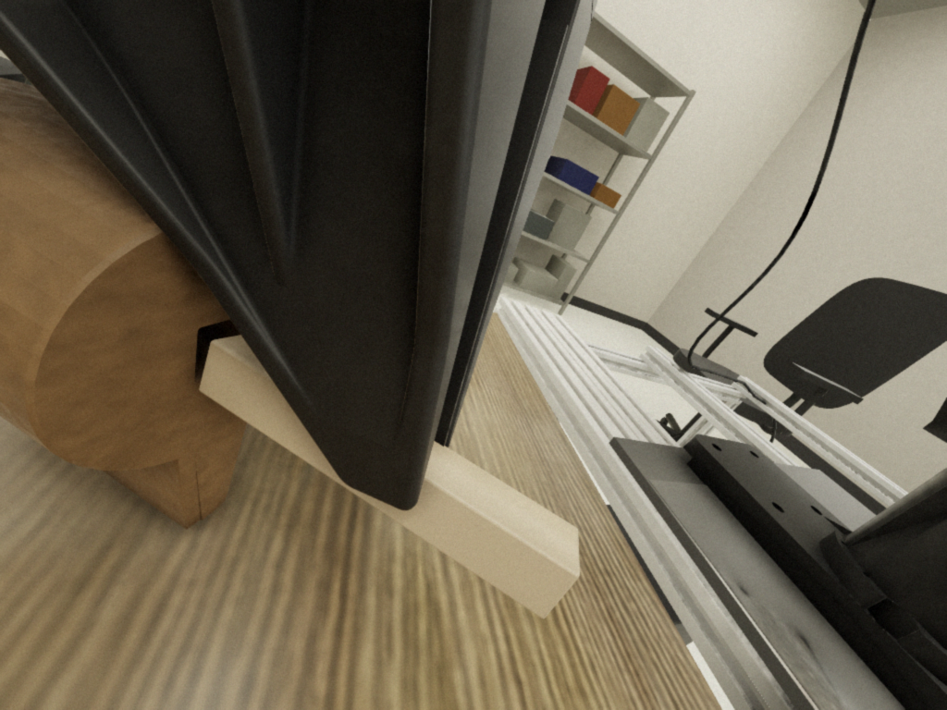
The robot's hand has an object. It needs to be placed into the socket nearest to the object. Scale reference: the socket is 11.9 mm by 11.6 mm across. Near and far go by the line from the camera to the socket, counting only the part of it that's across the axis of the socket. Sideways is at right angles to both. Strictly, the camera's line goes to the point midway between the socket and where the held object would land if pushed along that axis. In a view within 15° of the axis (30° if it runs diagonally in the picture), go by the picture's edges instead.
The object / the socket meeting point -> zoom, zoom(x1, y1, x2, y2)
zoom(110, 270, 280, 440)
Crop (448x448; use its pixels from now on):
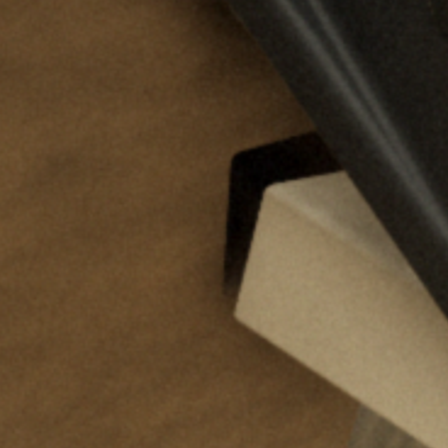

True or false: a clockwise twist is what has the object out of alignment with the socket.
True

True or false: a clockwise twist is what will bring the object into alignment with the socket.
False

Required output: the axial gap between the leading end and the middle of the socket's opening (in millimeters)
2.3

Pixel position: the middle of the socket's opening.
(309, 201)

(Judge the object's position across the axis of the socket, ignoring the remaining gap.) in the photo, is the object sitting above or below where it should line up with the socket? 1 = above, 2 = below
2

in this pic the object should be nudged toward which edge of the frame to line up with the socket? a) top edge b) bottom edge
a

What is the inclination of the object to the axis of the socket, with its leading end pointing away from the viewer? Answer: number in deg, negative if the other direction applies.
0

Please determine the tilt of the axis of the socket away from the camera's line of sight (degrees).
54

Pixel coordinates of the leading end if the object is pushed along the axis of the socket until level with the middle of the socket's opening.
(292, 219)

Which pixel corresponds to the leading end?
(318, 235)

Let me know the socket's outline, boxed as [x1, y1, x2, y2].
[221, 110, 389, 300]

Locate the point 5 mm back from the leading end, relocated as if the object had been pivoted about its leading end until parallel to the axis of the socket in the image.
(375, 271)

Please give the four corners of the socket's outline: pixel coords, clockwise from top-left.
(231, 153), (389, 110), (370, 239), (221, 300)
